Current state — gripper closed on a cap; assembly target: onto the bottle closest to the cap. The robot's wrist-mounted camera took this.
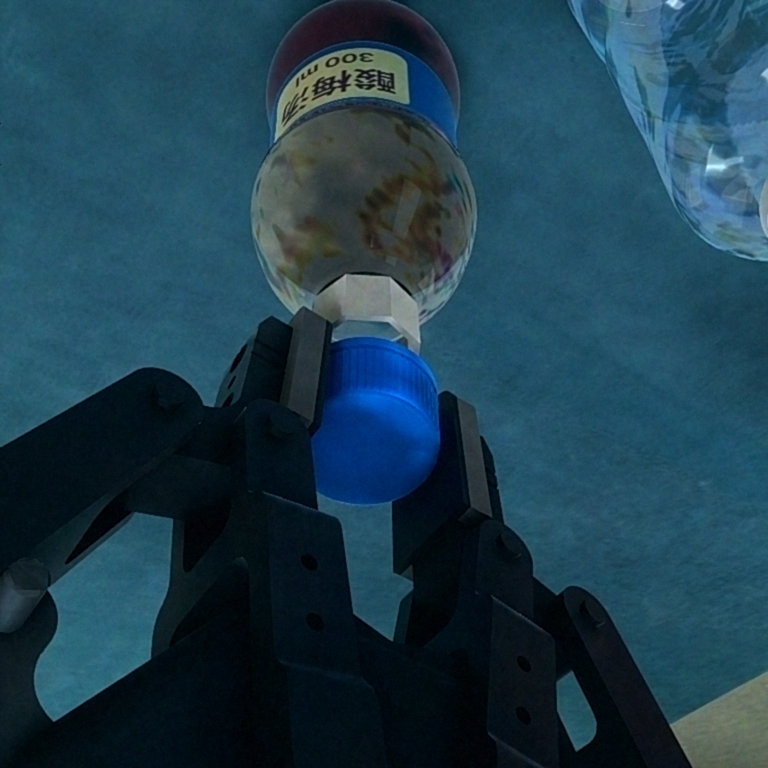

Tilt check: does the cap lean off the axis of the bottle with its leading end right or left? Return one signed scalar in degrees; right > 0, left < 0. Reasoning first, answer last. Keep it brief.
Leading end at x=364, y=397
10 mm back along its center line: x=364, y=427
If it were straight, that would be at x=364, y=431
The difference has a component of 0.7 px left
At about 4.98 px/mm, that's 0.7 / 4.98 = 0.1 mm
Its tail end leans asin(0.1 / 10) = 1° that way, so its leading end points right
Answer: +1
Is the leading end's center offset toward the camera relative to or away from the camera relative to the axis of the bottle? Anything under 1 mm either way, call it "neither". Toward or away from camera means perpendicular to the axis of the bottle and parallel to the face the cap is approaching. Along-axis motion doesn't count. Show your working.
Leading end at x=364, y=397, bottle at x=364, y=358
Gap along the axis ≈ 11.0 mm
Pushed straight on, it lands at x=364, y=363
Its miss has a component of 5.5 px away from the camera
Scale that way ≈ 3.49 px/mm
Offset = 5.5 / 3.49 = 1.6 mm
Answer: away
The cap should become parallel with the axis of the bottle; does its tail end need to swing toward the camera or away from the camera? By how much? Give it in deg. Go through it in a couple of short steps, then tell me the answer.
If it were straight, the cap would be seen about 43° from end-on
It's seen about 36° from end-on
Its tail end leans 43 - 36 = 7° toward the camera, so its leading end points away from the camera
Answer: away, 7 degrees
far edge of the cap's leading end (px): x=364, y=453
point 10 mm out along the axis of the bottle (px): x=364, y=388
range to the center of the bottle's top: 18.8 cm
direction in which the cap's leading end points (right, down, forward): [-0.01, -0.58, 0.82]
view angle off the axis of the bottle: 40 degrees
